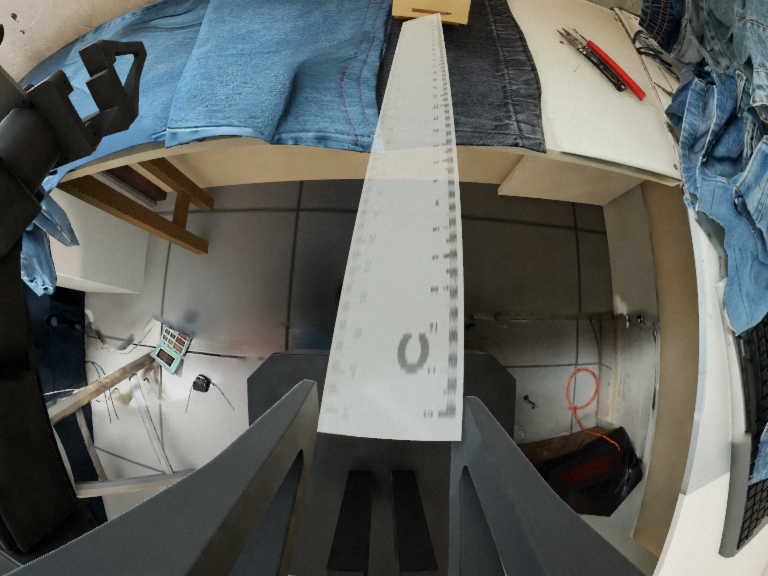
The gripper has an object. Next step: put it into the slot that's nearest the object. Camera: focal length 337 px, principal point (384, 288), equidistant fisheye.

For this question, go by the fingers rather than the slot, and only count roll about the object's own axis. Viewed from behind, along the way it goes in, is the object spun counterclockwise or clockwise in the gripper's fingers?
counterclockwise
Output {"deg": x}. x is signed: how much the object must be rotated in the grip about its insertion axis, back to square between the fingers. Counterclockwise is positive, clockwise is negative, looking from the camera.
{"deg": -23.2}
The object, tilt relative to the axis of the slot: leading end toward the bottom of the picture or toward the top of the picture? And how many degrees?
up, 5.3°
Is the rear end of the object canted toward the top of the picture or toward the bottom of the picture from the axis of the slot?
down
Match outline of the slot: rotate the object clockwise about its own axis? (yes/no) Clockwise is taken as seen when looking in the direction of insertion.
yes
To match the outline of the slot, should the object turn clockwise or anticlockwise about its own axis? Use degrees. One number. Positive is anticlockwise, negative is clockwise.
-24.1
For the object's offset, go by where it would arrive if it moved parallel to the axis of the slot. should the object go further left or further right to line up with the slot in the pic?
further right
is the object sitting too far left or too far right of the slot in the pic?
too far left
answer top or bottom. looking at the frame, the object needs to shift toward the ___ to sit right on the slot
top
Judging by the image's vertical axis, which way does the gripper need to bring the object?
Up
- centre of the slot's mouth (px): (431, 12)
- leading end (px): (421, 18)
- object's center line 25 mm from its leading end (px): (421, 24)
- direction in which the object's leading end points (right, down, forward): [0.10, -0.86, 0.51]
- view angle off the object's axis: 13.3°
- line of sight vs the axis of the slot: 7.5°
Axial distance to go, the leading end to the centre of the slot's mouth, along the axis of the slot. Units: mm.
Can't tell exactly when looking along the axis: probably 0 to 16 mm. A look from the side would settle it.
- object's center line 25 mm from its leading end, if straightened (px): (422, 22)
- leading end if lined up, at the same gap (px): (431, 12)
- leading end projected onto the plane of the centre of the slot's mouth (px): (421, 17)
